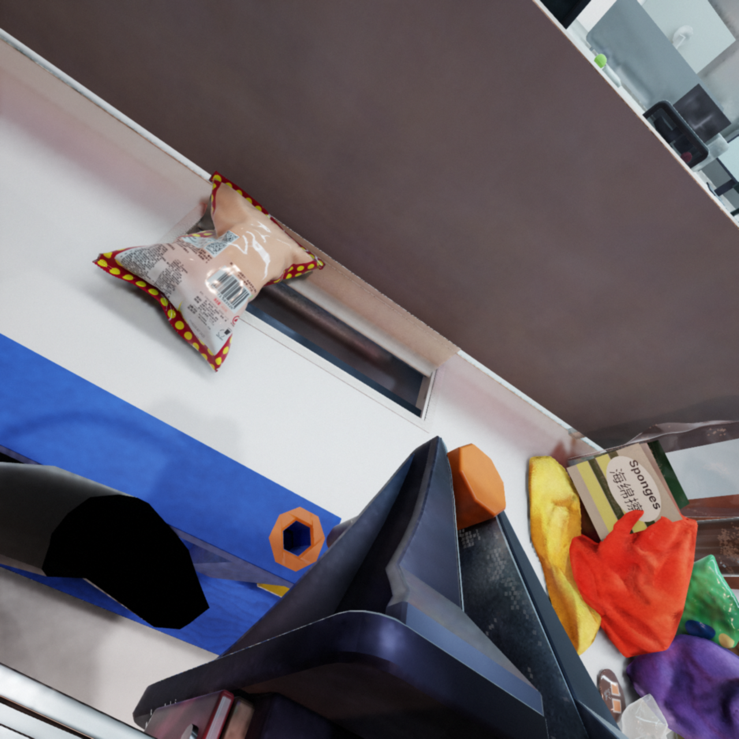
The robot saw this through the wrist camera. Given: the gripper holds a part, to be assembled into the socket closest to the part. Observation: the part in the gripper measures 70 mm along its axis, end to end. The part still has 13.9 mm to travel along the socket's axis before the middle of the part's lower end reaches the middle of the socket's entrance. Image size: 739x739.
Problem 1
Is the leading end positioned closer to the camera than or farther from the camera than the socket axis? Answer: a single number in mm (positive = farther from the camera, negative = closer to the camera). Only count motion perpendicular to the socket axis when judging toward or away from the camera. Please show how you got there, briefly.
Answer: Leading end at [332, 542], socket at [297, 538]
Gap along the axis ≈ 13.9 mm
Pushed straight in, it lands at [318, 544]
Its miss has a component of 20.0 px farther from the camera
Scale that way ≈ 2.33 px/mm
Offset = 20.0 / 2.33 = 8.6 mm
So: 8.6
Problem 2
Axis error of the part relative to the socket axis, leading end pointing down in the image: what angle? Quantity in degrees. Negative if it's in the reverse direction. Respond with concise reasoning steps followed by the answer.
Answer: Leading end at [332, 542]
50 mm back along its center line: [431, 499]
If it were straight, that would be at [409, 533]
The difference has a component of 30.8 px up in the image
At about 3.66 px/mm, that's 30.8 / 3.66 = 8.4 mm
Its tail end leans asin(8.4 / 50) = 10° that way, so its leading end points down in the image
So: 10
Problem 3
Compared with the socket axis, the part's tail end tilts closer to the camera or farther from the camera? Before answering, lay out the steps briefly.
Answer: Leading end at [332, 542]
50 mm back along its center line: [431, 499]
If it were straight, that would be at [409, 533]
The difference has a component of 31.1 px farther from the camera
At about 2.69 px/mm, that's 31.1 / 2.69 = 11.6 mm
Its tail end leans asin(11.6 / 50) = 13° that way, so its leading end points closer to the camera
So: farther
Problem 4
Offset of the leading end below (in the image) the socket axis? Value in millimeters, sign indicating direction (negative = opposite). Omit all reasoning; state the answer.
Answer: 3.2
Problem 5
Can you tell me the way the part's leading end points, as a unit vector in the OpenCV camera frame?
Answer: [-0.66, 0.51, 0.55]
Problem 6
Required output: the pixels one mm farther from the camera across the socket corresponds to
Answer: 2.4
